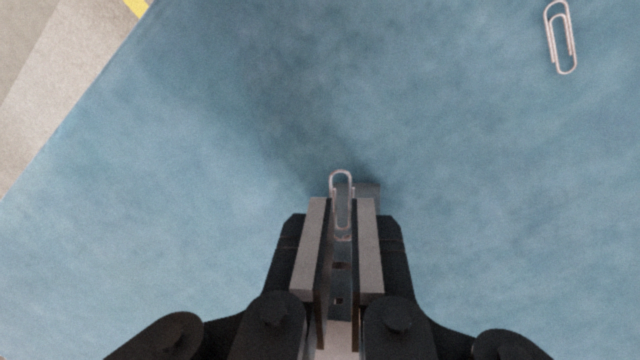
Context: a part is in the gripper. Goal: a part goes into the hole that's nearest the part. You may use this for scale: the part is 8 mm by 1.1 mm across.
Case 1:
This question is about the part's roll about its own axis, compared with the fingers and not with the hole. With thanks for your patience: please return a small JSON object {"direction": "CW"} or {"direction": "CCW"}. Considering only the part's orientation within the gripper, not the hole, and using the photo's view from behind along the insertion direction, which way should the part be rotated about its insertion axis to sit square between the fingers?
{"direction": "CW"}
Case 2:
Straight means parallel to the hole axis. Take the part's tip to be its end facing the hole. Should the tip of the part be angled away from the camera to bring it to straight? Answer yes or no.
no
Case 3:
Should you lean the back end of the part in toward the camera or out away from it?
away
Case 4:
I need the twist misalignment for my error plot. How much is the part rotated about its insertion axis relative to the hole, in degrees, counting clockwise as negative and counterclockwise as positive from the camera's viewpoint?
10°
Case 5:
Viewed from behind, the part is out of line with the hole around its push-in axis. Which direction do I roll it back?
Clockwise
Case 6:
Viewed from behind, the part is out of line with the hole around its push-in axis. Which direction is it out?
Counterclockwise
